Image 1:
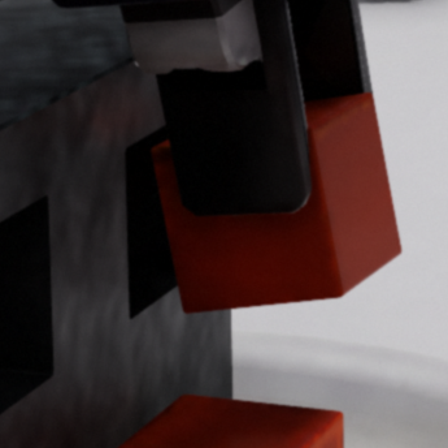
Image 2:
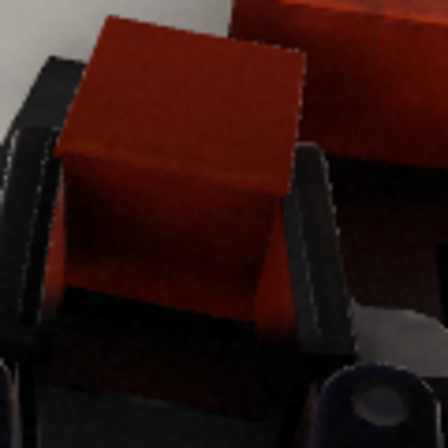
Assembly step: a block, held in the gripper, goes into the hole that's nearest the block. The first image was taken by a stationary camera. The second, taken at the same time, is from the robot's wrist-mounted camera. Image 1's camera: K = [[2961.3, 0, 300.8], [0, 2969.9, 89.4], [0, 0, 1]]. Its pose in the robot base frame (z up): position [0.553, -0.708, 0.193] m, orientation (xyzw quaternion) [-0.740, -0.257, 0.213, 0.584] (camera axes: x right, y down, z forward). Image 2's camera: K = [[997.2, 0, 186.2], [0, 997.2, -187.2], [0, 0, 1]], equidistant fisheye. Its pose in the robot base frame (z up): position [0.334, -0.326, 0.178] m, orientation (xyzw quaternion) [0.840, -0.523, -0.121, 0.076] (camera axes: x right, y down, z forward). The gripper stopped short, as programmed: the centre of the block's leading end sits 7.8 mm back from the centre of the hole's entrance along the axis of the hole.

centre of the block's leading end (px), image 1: (201, 210)
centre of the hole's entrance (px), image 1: (162, 212)
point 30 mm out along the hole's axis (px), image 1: (331, 226)
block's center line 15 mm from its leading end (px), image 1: (283, 201)
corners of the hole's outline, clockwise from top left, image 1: (124, 148), (193, 108), (196, 271), (129, 320)
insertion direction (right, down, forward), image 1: [-0.94, -0.06, 0.33]
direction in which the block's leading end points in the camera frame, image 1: [-0.91, 0.12, 0.40]
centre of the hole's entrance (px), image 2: (153, 262)
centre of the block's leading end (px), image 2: (169, 232)
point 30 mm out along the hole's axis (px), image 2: (172, 102)
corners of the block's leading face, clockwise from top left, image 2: (96, 148), (275, 183), (253, 325), (49, 282)
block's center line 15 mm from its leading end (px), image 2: (179, 165)
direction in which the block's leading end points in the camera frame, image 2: [-0.11, 0.89, 0.45]
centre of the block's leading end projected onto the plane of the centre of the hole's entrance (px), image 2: (164, 270)
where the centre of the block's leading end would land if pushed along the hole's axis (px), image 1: (157, 207)

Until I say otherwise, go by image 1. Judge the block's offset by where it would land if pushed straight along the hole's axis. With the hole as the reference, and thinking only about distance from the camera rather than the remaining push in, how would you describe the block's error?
Closer to the camera than the target

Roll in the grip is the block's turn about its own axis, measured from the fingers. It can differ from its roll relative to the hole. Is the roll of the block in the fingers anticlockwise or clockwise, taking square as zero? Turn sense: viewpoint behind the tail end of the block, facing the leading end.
clockwise

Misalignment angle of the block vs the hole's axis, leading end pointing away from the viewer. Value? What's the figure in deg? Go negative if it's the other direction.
+5

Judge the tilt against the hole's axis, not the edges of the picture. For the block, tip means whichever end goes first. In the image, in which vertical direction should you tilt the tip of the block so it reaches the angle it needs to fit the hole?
Up

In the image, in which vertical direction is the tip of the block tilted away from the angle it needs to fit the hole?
Down

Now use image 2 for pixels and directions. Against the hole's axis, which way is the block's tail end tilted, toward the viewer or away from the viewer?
toward

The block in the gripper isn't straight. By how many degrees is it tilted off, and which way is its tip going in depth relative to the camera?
11°, tip away from the camera

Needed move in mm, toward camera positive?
-2 mm

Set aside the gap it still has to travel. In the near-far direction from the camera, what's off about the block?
It's too near the camera.

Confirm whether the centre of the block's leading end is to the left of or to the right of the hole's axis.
right

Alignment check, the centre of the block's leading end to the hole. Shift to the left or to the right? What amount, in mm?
left, 2 mm
